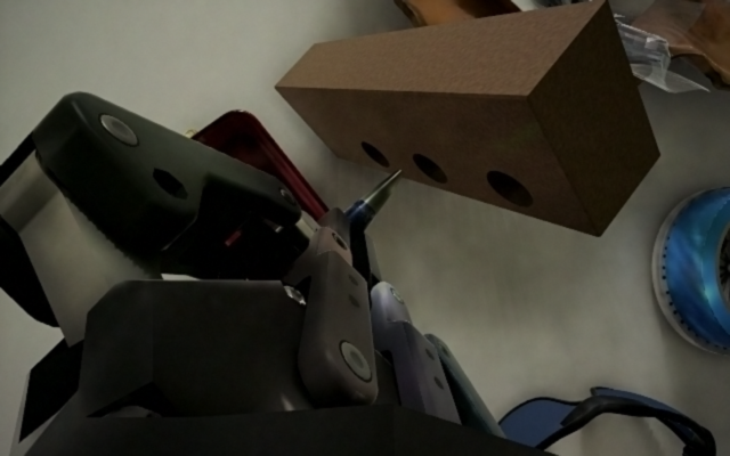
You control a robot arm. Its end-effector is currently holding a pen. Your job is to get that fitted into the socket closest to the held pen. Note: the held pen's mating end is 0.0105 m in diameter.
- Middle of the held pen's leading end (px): [401, 171]
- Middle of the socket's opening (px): [429, 168]
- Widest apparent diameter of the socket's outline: 44 px
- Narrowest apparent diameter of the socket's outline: 15 px
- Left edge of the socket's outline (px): [413, 154]
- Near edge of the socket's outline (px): [435, 163]
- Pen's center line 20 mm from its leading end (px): [365, 209]
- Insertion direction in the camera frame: [0.64, -0.76, 0.15]
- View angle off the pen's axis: 70.3°
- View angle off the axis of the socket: 70.9°
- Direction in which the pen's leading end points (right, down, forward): [0.67, -0.72, 0.20]
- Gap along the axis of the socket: 7 mm
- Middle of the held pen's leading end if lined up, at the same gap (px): [418, 182]
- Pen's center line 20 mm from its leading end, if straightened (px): [367, 211]
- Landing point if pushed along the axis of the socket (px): [413, 157]
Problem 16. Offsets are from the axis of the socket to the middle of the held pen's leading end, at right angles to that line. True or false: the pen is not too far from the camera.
False
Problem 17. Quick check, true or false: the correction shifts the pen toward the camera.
True
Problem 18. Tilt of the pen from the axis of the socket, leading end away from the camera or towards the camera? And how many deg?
Away, 3.1°
